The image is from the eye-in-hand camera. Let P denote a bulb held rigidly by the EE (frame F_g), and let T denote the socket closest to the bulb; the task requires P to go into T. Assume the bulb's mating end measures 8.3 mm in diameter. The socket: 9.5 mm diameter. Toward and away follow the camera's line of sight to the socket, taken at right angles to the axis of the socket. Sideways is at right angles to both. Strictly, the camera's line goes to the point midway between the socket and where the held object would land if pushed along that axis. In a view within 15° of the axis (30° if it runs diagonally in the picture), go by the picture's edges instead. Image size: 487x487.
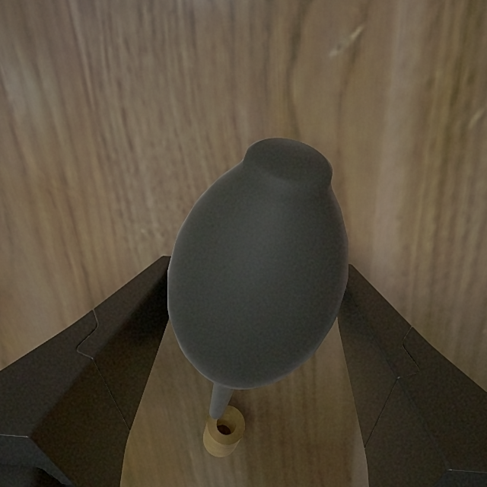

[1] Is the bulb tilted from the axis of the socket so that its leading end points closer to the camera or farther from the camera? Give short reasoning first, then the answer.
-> If it were straight, the bulb would be seen about 17° from end-on
It's seen about 26° from end-on
Its tail end leans 26 - 17 = 9° farther from the camera, so its leading end points closer to the camera
Answer: Closer
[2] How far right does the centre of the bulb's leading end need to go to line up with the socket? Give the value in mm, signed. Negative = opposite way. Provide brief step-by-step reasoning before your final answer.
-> Leading end at [216, 413], socket at [226, 424]
Gap along the axis ≈ 11.7 mm
Pushed straight in, it lands at [213, 420]
Its miss has a component of 13.2 px left
Scale that way ≈ 2.11 px/mm
Offset = 13.2 / 2.11 = 6.3 mm
Answer: 6.3
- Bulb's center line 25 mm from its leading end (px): [223, 385]
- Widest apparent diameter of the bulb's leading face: 15 px
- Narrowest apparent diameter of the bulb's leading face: 14 px
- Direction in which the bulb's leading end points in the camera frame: [-0.17, 0.73, 0.66]
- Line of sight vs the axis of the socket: 17°
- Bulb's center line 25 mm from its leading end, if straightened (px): [222, 394]
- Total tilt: 9°
